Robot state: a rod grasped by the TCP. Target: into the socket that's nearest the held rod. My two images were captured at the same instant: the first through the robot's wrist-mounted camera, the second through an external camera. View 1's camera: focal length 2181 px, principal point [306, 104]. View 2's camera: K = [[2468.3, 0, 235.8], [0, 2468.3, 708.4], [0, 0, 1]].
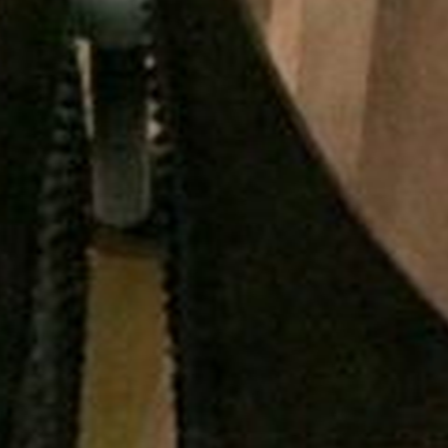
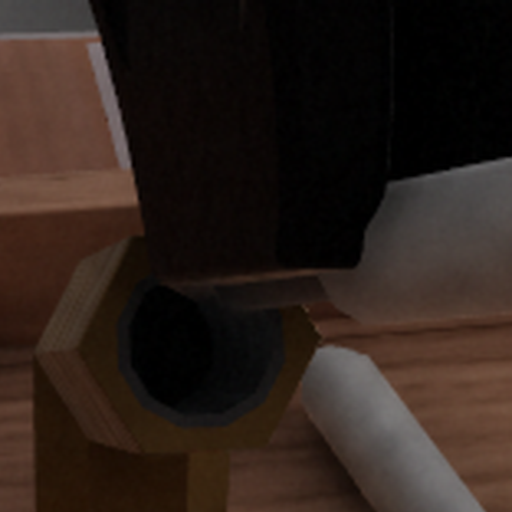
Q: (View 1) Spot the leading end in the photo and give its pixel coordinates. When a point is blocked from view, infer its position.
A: [122, 208]
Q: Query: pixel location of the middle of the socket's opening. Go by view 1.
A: [145, 197]
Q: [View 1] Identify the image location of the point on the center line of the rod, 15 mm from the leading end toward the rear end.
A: [118, 80]
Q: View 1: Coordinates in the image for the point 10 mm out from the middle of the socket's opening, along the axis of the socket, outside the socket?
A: [169, 116]
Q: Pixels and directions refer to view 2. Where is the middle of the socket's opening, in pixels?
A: [200, 343]
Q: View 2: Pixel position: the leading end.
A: [242, 276]
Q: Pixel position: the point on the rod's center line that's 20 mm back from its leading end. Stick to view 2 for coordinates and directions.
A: [362, 258]
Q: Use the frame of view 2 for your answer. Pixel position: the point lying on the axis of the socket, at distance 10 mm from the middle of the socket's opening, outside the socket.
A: [222, 341]
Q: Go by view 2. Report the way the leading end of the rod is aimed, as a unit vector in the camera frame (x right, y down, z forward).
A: [-0.36, -0.11, 0.93]
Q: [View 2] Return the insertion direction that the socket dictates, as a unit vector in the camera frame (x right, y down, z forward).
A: [-0.15, -0.13, 0.98]
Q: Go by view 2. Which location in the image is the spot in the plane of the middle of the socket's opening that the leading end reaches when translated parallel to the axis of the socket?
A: [236, 277]
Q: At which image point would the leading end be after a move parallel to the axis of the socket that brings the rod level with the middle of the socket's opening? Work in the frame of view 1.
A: [115, 230]
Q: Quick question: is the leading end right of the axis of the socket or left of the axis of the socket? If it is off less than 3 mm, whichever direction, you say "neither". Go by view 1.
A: neither
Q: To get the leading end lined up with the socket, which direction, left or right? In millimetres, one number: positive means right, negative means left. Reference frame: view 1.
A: 2
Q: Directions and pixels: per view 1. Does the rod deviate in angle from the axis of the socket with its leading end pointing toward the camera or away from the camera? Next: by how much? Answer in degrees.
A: 3° away
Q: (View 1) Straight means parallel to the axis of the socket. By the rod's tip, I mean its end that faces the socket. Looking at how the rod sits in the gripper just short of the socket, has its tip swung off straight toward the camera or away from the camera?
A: Its tip has swung 3° away from the camera.
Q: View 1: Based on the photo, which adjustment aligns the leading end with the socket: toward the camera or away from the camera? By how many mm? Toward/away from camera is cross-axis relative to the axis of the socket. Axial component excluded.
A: 5 mm away
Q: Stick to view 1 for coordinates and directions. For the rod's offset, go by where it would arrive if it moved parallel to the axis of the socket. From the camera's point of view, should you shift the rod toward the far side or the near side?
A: The far side
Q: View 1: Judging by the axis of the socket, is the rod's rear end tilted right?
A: no
